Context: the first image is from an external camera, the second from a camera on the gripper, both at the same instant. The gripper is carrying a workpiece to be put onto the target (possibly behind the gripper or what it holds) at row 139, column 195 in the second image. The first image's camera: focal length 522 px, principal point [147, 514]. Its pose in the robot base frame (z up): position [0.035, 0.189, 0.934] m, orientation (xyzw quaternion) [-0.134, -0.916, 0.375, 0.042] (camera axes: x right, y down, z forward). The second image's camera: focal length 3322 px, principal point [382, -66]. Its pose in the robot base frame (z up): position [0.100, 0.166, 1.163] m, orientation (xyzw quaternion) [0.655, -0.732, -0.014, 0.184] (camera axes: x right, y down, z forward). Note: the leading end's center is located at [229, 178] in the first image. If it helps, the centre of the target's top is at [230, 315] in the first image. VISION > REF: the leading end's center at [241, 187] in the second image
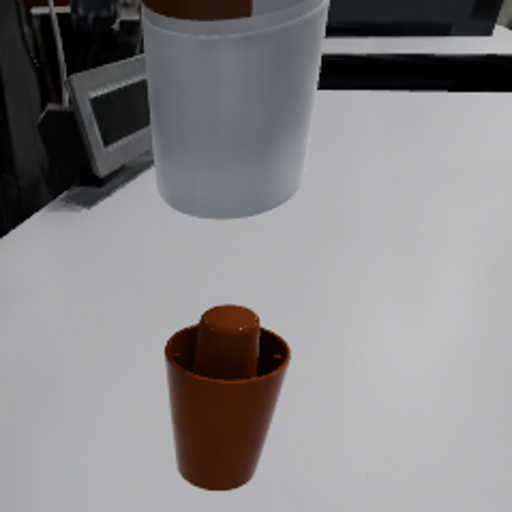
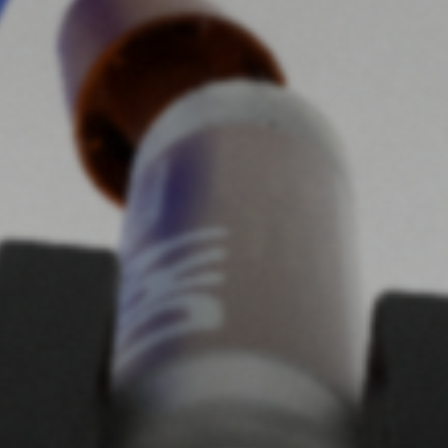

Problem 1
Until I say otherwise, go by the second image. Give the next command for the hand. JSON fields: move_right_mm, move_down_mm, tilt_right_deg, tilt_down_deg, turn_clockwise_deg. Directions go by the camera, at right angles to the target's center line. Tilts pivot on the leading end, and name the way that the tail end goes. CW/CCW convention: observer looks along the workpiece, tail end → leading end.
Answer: {"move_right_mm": -0.4, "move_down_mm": 1.7, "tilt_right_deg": 12, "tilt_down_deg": 8, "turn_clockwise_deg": 0}
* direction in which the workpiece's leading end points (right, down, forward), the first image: [0.11, 0.50, 0.86]
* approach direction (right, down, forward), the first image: [0.02, 0.70, 0.72]
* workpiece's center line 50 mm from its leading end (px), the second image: [236, 352]
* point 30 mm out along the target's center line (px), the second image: [273, 264]
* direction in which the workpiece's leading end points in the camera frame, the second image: [-0.03, -0.14, 0.99]
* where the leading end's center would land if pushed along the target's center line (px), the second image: [198, 120]
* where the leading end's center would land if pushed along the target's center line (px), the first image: [218, 316]
